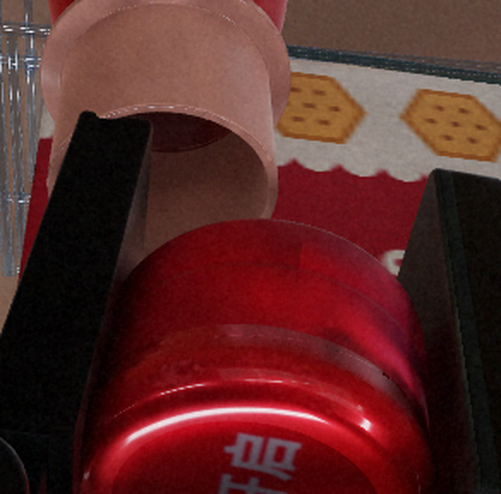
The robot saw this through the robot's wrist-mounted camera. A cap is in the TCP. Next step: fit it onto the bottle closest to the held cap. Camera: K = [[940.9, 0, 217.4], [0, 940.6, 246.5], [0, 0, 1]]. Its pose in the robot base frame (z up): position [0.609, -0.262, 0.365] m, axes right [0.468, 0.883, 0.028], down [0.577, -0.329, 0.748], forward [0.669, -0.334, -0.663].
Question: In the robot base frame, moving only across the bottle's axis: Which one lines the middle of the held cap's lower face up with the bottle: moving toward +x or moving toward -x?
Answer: -x
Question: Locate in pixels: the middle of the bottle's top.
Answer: [163, 195]
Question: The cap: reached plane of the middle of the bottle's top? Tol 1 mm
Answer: No
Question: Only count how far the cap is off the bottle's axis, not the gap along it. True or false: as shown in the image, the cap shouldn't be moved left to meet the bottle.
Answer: False
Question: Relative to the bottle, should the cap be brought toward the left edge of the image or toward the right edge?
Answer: It should be brought toward the left edge.
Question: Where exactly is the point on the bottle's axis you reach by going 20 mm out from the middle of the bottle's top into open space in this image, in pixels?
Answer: [161, 356]
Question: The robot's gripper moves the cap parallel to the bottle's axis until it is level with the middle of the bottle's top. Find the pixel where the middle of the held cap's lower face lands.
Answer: [253, 197]
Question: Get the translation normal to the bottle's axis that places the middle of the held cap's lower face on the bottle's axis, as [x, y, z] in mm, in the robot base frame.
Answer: [-4.9, -7.8, 0.0]
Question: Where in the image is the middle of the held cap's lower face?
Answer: [264, 344]
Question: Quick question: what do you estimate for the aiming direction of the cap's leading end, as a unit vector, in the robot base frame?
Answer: [0.26, 0.02, -0.97]
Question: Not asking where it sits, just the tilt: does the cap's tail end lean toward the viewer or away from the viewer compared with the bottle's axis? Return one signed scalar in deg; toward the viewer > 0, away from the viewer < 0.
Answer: +13
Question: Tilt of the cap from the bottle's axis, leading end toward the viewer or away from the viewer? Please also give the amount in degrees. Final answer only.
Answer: Away, 13°
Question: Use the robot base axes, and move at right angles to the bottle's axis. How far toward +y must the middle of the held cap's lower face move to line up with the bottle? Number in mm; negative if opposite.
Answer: -8
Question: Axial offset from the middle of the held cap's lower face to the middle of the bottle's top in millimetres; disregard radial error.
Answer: 19 mm
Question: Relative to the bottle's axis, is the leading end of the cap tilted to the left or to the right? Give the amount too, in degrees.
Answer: Right, 8°
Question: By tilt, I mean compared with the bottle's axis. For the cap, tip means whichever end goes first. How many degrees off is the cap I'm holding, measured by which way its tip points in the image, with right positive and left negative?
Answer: 8°
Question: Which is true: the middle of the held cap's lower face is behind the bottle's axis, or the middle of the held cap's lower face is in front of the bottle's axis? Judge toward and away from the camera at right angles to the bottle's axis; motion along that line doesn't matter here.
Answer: Behind
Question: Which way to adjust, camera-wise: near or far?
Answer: Near.
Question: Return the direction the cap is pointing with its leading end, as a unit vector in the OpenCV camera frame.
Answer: [0.11, -0.58, 0.81]
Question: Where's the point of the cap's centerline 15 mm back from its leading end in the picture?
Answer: [250, 473]
